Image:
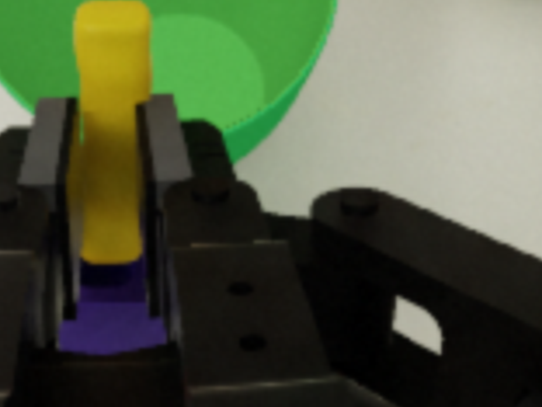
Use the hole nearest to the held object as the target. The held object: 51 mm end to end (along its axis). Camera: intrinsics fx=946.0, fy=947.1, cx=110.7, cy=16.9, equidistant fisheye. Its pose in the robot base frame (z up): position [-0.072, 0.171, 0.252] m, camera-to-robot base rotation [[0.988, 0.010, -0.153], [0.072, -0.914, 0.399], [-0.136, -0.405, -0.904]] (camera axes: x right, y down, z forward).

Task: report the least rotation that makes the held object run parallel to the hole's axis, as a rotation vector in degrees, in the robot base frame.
[4, 0, 0]
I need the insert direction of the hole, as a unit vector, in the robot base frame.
[-0.07, -0.53, -0.84]
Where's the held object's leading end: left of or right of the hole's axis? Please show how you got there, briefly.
Leading end at (110, 249), hole at (98, 265)
Gap along the axis ≈ 2.8 mm
Pushed straight in, it lands at (110, 259)
Its miss has a component of 12.5 px right
Scale that way ≈ 5.27 px/mm
Offset = 12.5 / 5.27 = 2.4 mm
=> Right
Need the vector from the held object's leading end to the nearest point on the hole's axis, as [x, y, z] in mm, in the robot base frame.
[-2.1, -1.5, 1.1]
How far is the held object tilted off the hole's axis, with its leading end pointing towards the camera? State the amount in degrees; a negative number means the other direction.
4
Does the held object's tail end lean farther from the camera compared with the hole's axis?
Yes
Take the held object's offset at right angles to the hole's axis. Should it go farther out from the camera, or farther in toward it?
Farther in toward the camera, 1.6 mm.
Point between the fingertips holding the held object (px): (108, 165)
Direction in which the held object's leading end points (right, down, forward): [0.00, 0.87, 0.50]
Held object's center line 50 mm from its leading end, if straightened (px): (109, 32)
